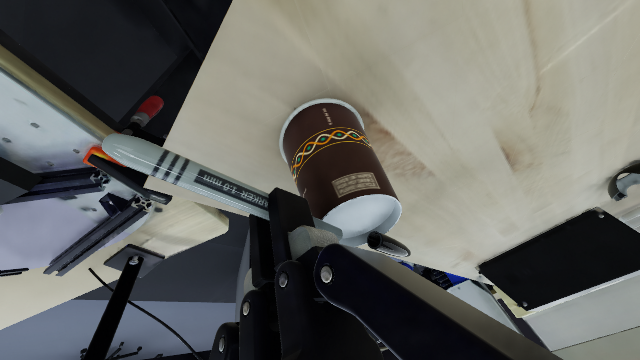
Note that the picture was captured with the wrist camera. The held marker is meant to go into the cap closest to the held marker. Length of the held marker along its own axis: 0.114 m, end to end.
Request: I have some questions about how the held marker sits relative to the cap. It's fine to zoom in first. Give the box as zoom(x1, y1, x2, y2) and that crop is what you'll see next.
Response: zoom(300, 190, 400, 290)
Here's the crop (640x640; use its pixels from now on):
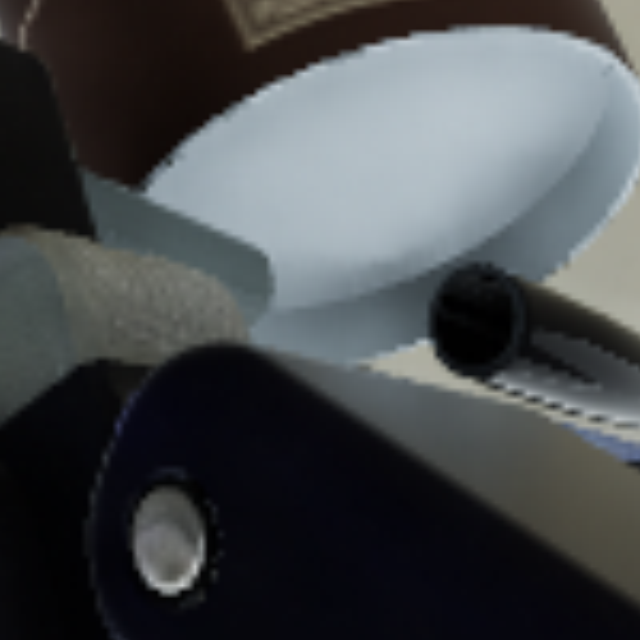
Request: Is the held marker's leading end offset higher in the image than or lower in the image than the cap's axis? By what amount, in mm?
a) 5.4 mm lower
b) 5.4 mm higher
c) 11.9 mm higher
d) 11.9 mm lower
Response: a
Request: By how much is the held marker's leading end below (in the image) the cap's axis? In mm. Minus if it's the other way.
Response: 5.4
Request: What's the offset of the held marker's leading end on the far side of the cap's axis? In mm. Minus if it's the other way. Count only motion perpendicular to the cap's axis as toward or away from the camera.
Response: 4.1
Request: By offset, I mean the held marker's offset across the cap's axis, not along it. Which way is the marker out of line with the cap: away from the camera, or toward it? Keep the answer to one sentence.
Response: It is out of line away from the camera.
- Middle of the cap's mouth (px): [474, 319]
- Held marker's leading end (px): [239, 288]
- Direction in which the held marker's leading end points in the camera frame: [0.72, 0.42, 0.55]
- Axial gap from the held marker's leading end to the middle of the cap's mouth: 32.5 mm
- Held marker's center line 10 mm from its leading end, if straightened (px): [168, 263]
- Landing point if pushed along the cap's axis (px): [430, 355]
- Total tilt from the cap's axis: 3 degrees
